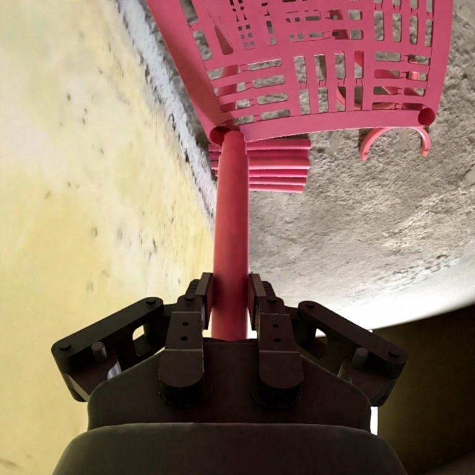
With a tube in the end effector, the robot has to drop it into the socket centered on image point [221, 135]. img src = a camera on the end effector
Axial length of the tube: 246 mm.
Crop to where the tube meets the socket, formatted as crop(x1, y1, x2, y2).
crop(170, 100, 270, 200)
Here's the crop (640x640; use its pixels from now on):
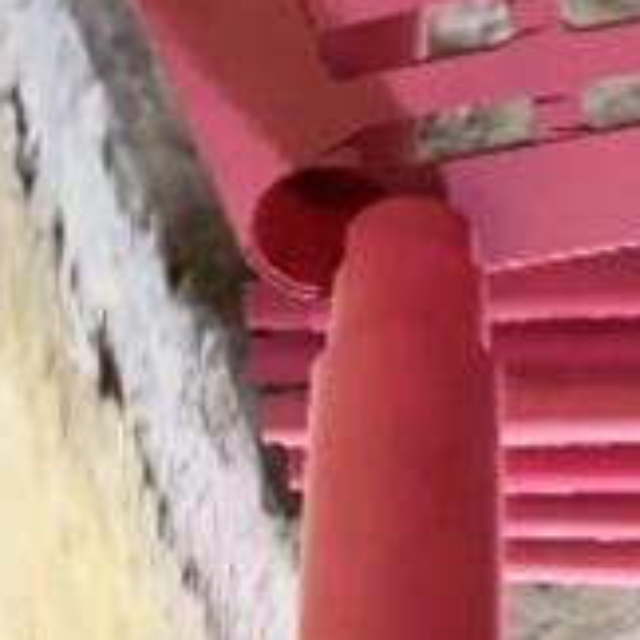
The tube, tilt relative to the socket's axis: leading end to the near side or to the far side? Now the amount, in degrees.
14.4° to the near side
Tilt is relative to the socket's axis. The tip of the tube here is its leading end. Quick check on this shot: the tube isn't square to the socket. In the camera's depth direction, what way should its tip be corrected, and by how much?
Away from the camera, 14.4°
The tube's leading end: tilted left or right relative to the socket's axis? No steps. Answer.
left
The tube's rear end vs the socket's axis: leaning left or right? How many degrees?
1.6° right
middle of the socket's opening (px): (327, 228)
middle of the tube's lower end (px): (412, 239)
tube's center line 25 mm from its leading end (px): (407, 382)
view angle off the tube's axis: 48.6°
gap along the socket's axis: 2.8 mm
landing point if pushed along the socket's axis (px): (412, 228)
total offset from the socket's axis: 12.0 mm
